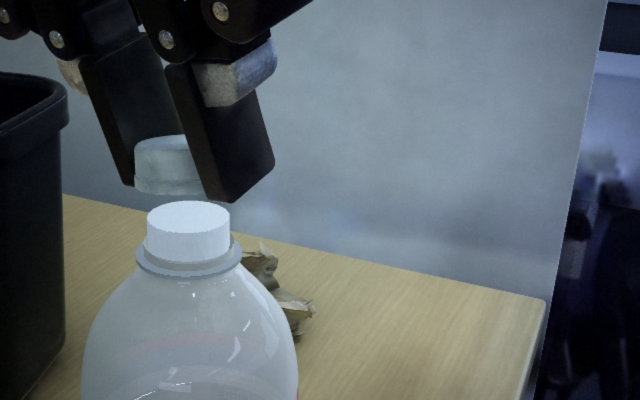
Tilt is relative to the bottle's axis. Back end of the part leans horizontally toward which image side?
Left
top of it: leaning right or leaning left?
left
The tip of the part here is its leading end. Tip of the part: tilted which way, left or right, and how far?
2° to the right
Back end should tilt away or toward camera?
toward
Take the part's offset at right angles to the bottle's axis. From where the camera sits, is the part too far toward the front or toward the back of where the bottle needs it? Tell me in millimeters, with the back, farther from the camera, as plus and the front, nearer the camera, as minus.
+1.8 mm
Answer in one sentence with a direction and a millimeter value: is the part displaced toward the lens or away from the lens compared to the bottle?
It is displaced 1.8 mm away from the lens.
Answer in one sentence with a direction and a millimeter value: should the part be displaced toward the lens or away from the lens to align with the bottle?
It should be displaced 1.8 mm toward the lens.
